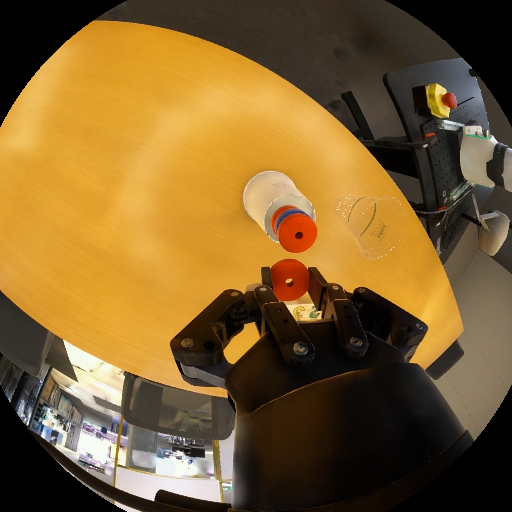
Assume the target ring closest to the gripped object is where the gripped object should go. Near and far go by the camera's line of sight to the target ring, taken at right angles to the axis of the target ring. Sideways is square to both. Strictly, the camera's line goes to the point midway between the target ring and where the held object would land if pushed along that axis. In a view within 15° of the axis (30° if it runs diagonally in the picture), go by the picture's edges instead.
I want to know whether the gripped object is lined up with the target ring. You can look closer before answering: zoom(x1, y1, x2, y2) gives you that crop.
zoom(210, 200, 360, 350)
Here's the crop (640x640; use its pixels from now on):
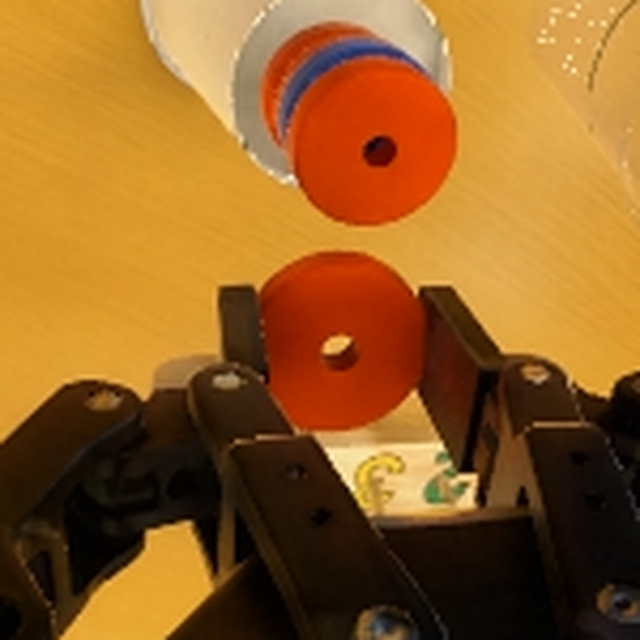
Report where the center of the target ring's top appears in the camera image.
[380, 152]
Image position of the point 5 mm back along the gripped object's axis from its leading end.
[335, 343]
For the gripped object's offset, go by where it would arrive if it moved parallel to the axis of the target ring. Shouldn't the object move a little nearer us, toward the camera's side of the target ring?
Yes
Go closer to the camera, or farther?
Closer.
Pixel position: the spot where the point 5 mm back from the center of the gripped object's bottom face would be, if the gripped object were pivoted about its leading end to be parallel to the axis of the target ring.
[338, 347]
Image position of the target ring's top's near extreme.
[342, 82]
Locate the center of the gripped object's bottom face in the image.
[331, 333]
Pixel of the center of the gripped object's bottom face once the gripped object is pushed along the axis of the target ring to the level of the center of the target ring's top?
[308, 280]
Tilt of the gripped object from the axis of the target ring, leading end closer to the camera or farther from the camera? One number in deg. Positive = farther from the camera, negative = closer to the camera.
13
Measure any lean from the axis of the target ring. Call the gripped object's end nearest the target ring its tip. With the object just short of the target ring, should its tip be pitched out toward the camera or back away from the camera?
Out toward the camera
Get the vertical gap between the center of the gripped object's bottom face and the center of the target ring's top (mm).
21 mm
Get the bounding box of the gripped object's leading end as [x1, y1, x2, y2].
[241, 247, 418, 412]
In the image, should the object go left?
No
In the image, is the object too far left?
Yes
